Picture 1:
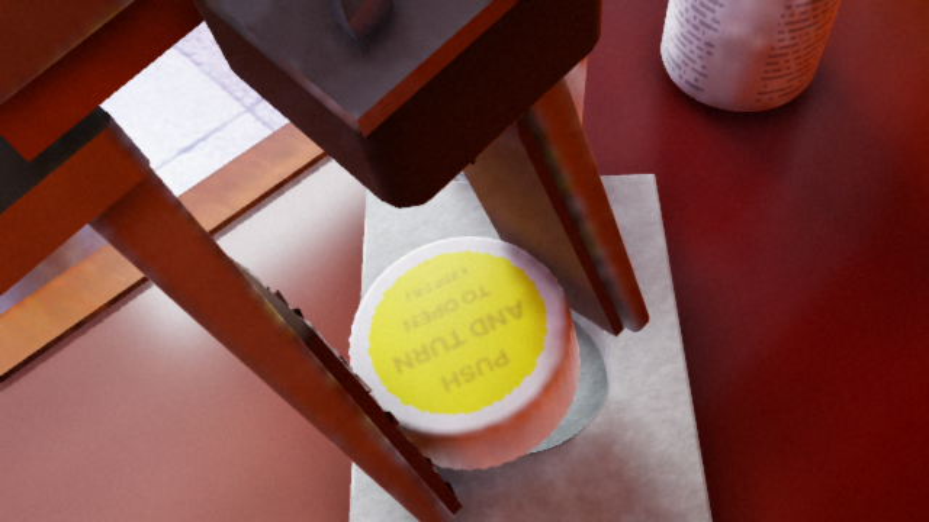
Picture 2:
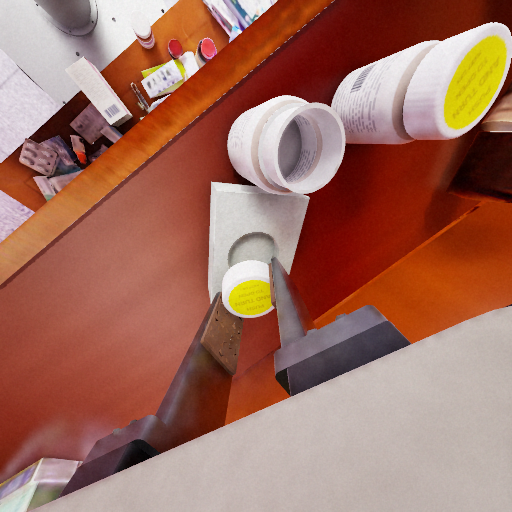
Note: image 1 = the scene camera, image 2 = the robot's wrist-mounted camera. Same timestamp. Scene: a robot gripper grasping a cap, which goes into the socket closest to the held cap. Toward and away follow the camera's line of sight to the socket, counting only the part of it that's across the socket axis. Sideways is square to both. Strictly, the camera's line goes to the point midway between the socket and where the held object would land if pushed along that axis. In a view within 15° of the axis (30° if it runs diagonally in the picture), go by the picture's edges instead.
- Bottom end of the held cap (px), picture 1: [474, 367]
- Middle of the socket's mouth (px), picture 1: [509, 359]
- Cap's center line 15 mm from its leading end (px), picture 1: [456, 329]
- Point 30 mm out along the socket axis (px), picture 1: [509, 276]
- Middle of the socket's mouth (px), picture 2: [254, 256]
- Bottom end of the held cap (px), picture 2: [250, 283]
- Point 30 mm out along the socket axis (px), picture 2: [268, 280]
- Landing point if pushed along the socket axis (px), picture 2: [243, 269]
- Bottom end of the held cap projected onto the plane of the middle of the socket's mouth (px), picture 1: [476, 410]
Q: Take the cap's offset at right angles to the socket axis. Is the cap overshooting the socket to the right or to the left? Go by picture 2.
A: left
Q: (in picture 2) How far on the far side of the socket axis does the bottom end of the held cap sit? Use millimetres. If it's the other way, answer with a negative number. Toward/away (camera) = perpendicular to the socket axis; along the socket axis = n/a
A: 5.9
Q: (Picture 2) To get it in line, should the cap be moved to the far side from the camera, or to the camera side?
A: To the camera side, 5.9 mm.
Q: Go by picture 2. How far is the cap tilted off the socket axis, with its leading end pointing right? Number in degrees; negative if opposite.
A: 10
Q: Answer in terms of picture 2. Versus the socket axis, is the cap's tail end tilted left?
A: Yes
